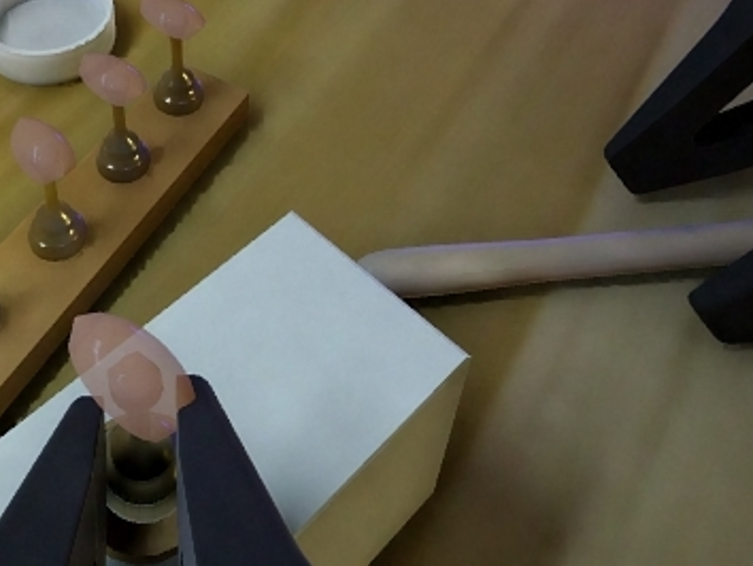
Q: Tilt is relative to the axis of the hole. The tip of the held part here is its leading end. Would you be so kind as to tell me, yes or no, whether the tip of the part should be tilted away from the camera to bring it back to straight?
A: No
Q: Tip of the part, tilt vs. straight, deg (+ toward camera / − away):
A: -5°
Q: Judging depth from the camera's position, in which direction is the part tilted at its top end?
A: Toward the camera's position
